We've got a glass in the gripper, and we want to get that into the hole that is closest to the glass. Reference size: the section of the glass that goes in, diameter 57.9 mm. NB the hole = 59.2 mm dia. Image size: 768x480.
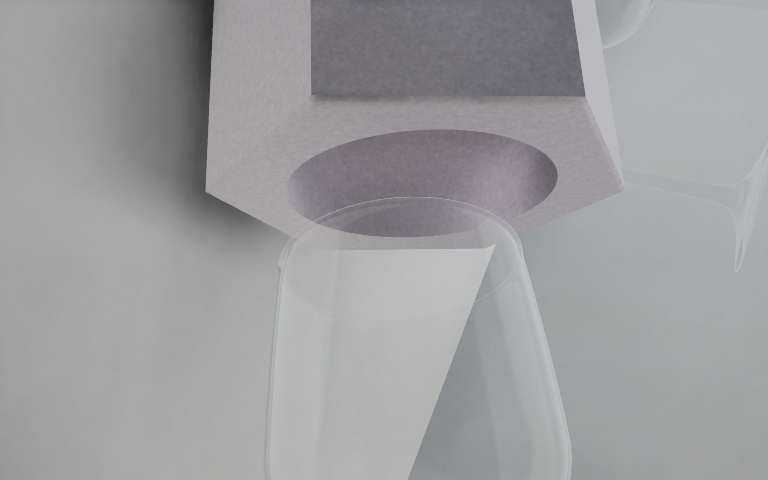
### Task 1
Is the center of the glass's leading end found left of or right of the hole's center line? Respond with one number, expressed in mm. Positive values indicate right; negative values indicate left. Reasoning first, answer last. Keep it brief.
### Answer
Leading end at (400, 266), hole at (420, 192)
Gap along the axis ≈ 14.5 mm
Pushed straight in, it lands at (397, 206)
Its miss has a component of 23.8 px left
Scale that way ≈ 4.43 px/mm
Offset = 23.8 / 4.43 = 5.4 mm
Final answer: -5.4

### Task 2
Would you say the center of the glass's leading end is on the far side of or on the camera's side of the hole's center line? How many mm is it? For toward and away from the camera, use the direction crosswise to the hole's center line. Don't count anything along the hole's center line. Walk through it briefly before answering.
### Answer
Leading end at (400, 266), hole at (420, 192)
Gap along the axis ≈ 14.5 mm
Pushed straight in, it lands at (397, 206)
Its miss has a component of 12.1 px away from the camera
Scale that way ≈ 1.67 px/mm
Offset = 12.1 / 1.67 = 7.2 mm
Final answer: 7.2 mm to the far side

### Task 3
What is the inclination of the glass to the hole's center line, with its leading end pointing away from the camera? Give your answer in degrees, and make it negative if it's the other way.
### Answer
13
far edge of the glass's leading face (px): (405, 319)
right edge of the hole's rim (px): (555, 185)
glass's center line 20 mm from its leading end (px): (406, 348)
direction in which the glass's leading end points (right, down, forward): [-0.05, -0.84, 0.54]
